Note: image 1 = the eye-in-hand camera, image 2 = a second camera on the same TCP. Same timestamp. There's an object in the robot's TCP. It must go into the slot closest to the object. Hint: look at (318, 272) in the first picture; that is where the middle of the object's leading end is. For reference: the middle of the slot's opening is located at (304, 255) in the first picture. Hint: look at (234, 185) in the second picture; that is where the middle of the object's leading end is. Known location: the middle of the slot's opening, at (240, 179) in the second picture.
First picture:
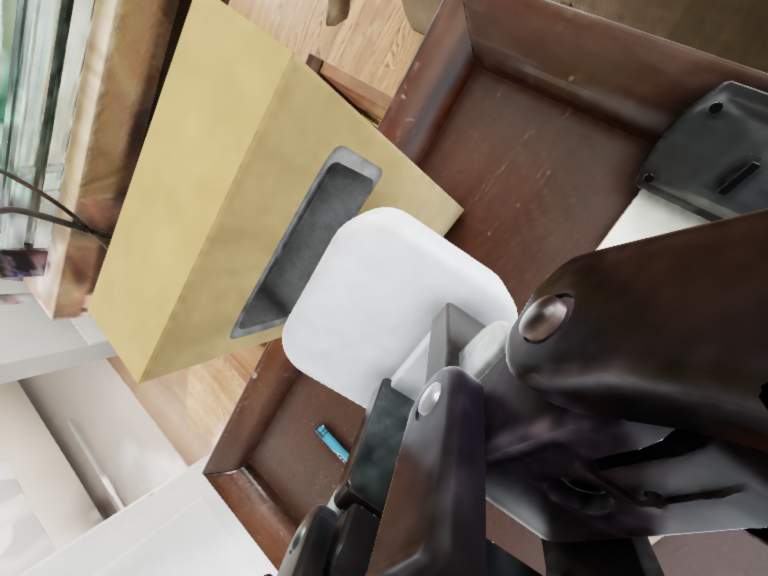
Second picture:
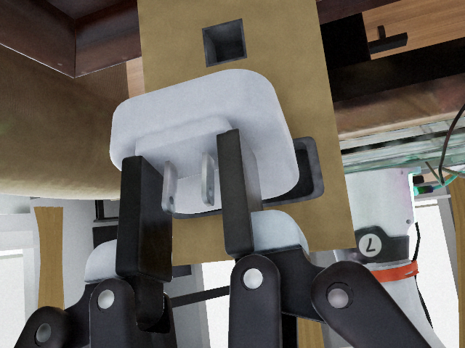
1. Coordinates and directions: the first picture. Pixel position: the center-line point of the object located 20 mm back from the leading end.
(371, 307)
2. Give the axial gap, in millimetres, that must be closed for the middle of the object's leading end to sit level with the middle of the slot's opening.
10 mm
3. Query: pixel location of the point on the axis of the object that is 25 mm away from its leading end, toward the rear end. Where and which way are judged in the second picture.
(213, 159)
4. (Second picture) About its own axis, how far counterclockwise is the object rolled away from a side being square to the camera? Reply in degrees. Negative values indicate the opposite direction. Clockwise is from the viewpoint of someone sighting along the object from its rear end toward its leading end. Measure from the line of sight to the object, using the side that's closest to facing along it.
-30
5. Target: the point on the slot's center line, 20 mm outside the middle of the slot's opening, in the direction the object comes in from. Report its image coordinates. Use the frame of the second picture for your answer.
(229, 174)
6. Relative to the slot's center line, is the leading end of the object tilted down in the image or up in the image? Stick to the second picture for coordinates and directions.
down
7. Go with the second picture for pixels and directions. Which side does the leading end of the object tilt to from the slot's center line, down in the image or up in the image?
down
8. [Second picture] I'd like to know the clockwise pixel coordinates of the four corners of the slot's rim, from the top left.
(174, 163), (306, 140), (315, 197), (179, 216)
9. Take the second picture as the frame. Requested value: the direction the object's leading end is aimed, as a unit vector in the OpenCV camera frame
[0.32, 0.43, 0.84]
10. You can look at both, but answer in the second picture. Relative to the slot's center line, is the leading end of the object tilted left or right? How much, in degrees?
5 degrees right
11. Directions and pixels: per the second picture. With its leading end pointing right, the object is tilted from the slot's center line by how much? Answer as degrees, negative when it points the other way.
+5
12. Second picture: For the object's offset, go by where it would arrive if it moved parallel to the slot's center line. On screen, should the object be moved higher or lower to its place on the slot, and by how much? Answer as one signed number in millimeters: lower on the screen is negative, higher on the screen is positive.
+4 mm
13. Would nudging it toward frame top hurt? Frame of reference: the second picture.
No
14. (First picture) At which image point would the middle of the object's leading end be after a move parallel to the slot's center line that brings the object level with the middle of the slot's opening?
(298, 253)
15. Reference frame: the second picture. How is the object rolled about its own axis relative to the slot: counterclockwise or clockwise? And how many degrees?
2 degrees counterclockwise
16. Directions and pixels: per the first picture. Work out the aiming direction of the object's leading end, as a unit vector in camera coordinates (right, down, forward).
[-0.83, -0.56, -0.05]
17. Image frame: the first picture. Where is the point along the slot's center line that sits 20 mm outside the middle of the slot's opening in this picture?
(344, 294)
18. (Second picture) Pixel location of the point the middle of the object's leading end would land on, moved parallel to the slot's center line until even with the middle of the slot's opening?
(239, 187)
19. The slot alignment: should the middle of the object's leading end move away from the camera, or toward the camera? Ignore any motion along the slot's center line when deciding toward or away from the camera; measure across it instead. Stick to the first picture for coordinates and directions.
away
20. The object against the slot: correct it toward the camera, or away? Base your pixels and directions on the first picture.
away
